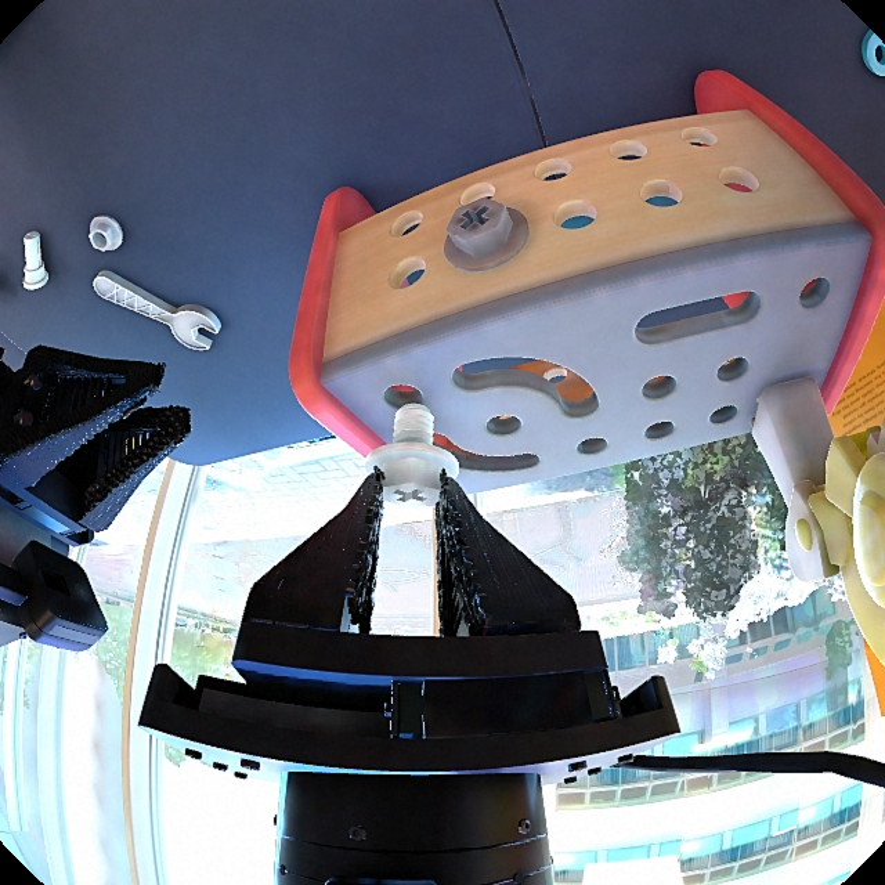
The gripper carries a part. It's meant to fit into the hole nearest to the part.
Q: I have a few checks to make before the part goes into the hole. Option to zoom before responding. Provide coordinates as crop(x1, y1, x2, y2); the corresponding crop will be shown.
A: crop(340, 350, 500, 510)
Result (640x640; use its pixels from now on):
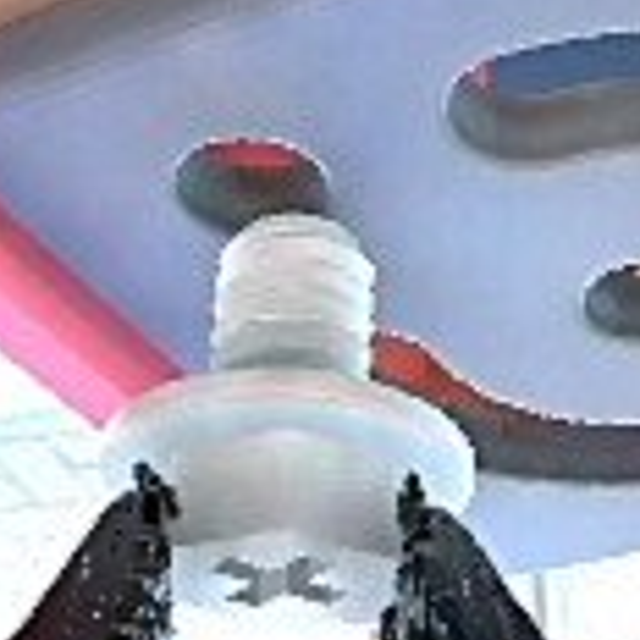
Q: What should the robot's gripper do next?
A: Shift the part 0.005 m left and 0.001 m toward the camera. Then slide it straight in.
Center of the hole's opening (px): (250, 190)
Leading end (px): (292, 251)
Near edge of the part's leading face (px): (295, 210)
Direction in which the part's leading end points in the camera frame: [0.01, -0.86, 0.51]
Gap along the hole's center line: 0.007 m
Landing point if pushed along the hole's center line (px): (295, 196)
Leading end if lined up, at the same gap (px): (246, 245)
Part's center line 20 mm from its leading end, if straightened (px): (282, 429)
